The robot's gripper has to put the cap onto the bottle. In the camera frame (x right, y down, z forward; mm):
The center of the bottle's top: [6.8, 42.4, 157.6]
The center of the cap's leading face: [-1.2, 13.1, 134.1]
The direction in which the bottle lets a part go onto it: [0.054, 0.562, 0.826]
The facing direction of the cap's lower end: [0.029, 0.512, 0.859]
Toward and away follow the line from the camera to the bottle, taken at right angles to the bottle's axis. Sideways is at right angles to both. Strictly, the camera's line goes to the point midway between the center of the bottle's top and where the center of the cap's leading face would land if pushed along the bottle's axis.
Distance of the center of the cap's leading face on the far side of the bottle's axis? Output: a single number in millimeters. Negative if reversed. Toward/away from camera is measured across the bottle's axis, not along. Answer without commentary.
11.4
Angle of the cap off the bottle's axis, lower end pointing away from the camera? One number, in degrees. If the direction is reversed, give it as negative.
4
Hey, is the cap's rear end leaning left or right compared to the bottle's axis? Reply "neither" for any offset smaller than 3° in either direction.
neither
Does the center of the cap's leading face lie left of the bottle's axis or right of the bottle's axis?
left
